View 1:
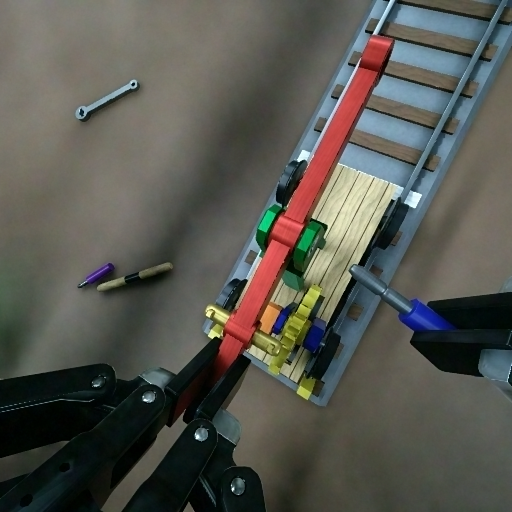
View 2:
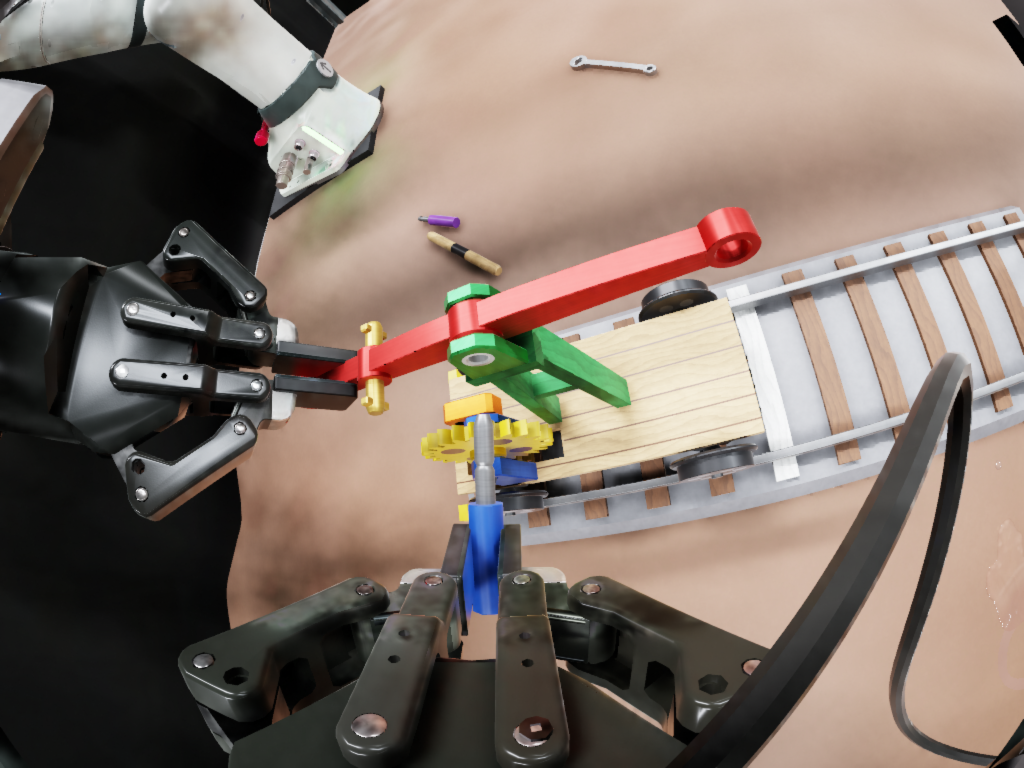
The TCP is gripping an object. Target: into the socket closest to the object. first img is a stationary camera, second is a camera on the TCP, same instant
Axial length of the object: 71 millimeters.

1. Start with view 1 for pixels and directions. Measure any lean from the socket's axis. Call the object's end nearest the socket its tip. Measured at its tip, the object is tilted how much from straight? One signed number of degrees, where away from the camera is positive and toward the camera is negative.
-8°
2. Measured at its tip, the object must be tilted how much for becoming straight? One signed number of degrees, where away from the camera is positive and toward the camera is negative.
+8°
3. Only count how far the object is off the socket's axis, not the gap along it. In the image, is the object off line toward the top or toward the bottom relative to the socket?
Toward the bottom
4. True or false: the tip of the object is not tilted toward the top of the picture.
False
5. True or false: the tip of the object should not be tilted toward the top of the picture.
True
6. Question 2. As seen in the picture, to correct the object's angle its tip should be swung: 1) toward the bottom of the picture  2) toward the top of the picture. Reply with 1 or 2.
1
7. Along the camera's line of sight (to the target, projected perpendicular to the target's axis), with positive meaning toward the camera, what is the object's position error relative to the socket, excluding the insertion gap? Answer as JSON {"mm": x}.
{"mm": -1.4}
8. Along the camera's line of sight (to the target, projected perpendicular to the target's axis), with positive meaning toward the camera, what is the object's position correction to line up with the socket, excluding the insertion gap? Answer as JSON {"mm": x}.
{"mm": 1.4}
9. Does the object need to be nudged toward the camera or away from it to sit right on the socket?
Toward it
